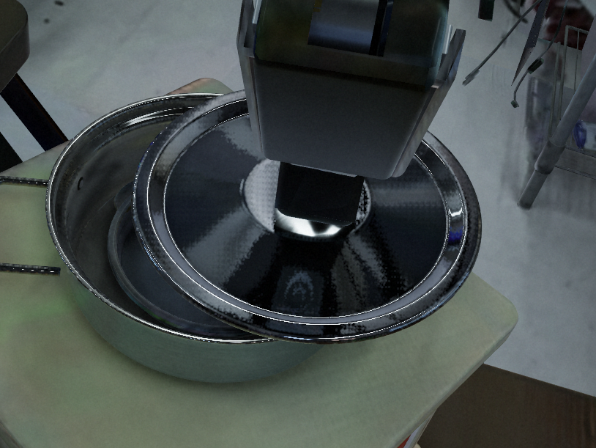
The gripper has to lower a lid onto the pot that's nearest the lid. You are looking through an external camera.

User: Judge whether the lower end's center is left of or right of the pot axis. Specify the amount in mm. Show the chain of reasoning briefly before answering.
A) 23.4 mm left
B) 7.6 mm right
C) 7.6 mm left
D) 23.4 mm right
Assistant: Lower end at [305, 202], pot at [223, 200]
Gap along the axis ≈ 5.1 mm
Pushed straight on, it lands at [302, 215]
Its miss has a component of 80.8 px right
Scale that way ≈ 3.46 px/mm
Offset = 80.8 / 3.46 = 23.4 mm
=> D
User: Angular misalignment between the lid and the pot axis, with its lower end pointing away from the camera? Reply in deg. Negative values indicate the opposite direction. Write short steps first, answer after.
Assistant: If it were straight, the lid would be seen about 47° from end-on
It's seen about 44° from end-on
Its back end leans 47 - 44 = 3° closer to the camera, so its lower end points farther from the camera
=> +3
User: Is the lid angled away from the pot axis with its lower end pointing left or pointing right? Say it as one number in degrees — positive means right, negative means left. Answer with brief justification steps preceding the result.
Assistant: Lower end at [305, 202]
10 mm back along its center line: [309, 177]
If it were straight, that would be at [312, 177]
The difference has a component of 2.8 px left
At about 3.62 px/mm, that's 2.8 / 3.62 = 0.8 mm
Its back end leans asin(0.8 / 10) = 5° that way, so its lower end points right
=> +5
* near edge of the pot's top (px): [185, 338]
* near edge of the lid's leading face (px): [285, 323]
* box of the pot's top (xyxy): [46, 92, 391, 343]
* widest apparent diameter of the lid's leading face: 304 px
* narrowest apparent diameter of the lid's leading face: 218 px
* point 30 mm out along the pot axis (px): [236, 120]
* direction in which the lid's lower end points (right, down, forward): [-0.06, 0.67, 0.74]
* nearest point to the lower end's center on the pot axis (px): [225, 188]
